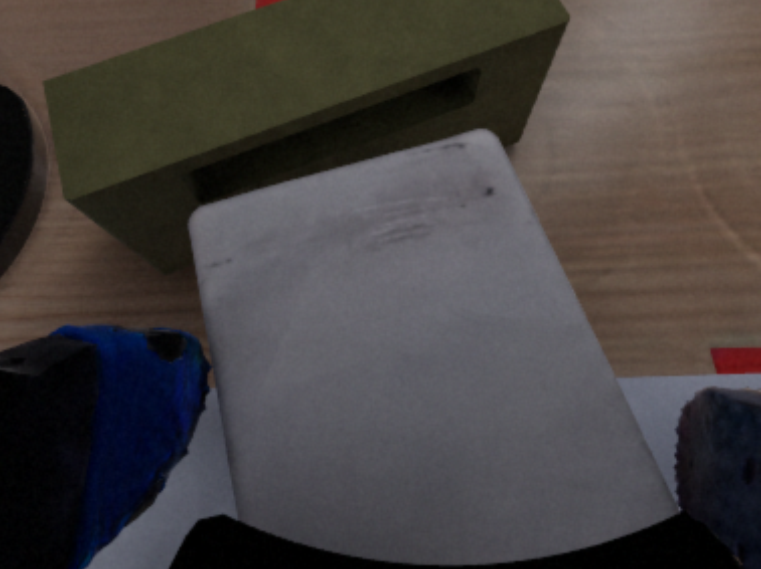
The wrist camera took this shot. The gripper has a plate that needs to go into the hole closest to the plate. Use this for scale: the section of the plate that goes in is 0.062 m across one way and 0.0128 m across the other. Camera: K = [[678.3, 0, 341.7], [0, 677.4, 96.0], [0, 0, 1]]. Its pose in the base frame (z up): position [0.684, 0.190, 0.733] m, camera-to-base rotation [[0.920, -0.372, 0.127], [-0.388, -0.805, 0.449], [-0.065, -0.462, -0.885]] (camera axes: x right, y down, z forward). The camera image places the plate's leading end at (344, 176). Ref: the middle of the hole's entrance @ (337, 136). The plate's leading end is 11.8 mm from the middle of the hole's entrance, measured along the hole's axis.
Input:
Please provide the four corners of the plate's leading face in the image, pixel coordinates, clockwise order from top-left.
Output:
(186, 203), (491, 121), (482, 152), (201, 230)
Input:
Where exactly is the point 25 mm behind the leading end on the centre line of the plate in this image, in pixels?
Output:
(382, 295)
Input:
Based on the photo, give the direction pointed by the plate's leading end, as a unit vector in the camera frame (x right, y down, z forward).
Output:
[-0.27, -0.79, 0.55]
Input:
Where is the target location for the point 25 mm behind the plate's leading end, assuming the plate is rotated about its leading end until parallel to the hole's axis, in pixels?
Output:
(391, 295)
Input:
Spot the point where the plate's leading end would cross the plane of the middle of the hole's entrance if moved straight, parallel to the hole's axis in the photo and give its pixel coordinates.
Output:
(324, 126)
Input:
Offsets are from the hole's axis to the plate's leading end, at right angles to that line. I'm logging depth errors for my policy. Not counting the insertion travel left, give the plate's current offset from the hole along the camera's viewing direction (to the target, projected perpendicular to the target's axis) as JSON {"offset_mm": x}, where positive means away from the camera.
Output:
{"offset_mm": -7.2}
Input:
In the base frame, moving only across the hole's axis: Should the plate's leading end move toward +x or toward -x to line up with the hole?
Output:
+x
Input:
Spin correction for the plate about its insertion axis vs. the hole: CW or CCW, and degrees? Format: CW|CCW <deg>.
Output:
CCW 3
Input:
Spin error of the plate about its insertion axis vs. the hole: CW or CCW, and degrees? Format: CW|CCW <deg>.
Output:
CW 3
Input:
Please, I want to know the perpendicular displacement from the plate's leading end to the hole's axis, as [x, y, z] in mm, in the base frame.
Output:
[2.3, -0.1, -7.0]
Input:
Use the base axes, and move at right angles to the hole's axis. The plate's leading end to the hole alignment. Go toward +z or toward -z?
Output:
-z
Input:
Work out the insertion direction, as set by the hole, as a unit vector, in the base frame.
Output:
[0.04, 1.00, 0.00]
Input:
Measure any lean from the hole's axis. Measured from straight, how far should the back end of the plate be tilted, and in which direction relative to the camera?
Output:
6°, away from the camera
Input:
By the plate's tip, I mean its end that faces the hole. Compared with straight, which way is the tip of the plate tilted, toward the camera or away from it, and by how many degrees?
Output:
Away from the camera, 6°
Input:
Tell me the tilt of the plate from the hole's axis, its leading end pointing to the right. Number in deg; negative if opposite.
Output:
3
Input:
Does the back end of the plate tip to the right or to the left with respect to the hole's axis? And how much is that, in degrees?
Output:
3° left
